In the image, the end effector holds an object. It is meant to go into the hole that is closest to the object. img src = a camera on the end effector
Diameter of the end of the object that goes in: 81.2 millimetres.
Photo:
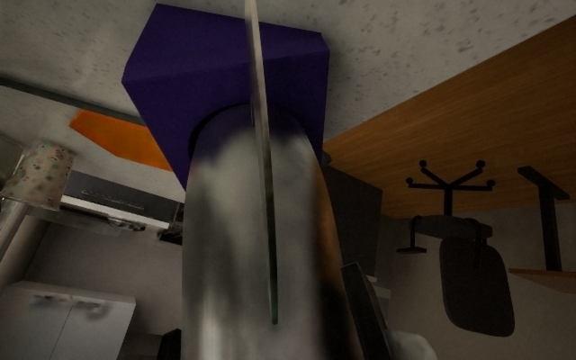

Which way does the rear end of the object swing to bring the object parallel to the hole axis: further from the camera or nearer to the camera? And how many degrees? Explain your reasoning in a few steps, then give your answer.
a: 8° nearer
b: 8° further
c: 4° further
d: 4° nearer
Leading end at (253, 152)
50 mm back along its center line: (258, 204)
If it were straight, that would be at (264, 210)
The difference has a component of 6.3 px nearer to the camera
At about 0.9 px/mm, that's 6.3 / 0.9 = 7.0 mm
Its rear end leans asin(7.0 / 50) = 8° that way, so its leading end points further from the camera
Final answer: b
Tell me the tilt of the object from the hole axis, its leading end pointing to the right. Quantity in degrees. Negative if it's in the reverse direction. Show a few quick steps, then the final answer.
Leading end at (253, 152)
50 mm back along its center line: (258, 204)
If it were straight, that would be at (264, 210)
The difference has a component of 5.1 px to the left
At about 1.67 px/mm, that's 5.1 / 1.67 = 3.1 mm
Its rear end leans asin(3.1 / 50) = 4° that way, so its leading end points to the right
Final answer: 4
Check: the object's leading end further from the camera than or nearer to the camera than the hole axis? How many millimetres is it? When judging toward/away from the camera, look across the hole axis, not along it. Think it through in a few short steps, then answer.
Leading end at (253, 152), hole at (247, 150)
Gap along the axis ≈ 6.5 mm
Pushed straight in, it lands at (252, 145)
Its miss has a component of 4.0 px nearer to the camera
Scale that way ≈ 0.97 px/mm
Offset = 4.0 / 0.97 = 4.1 mm
Final answer: 4.1 mm nearer
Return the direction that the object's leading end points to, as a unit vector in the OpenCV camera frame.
[-0.14, -0.69, 0.71]
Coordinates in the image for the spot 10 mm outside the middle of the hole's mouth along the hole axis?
(249, 160)
